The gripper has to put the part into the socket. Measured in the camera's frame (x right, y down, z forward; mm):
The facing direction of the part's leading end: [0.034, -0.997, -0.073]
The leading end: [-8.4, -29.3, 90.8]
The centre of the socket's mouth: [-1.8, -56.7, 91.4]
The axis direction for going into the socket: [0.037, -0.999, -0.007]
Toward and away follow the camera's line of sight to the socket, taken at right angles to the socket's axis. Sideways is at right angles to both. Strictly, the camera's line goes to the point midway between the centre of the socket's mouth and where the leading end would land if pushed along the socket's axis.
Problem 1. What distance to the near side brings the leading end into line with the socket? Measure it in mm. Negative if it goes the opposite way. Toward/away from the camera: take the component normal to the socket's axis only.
0
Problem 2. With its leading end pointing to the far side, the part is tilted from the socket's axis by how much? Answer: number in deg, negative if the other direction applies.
-4
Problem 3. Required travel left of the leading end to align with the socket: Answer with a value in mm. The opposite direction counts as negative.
-6
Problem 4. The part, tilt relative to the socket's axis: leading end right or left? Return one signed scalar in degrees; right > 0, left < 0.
0
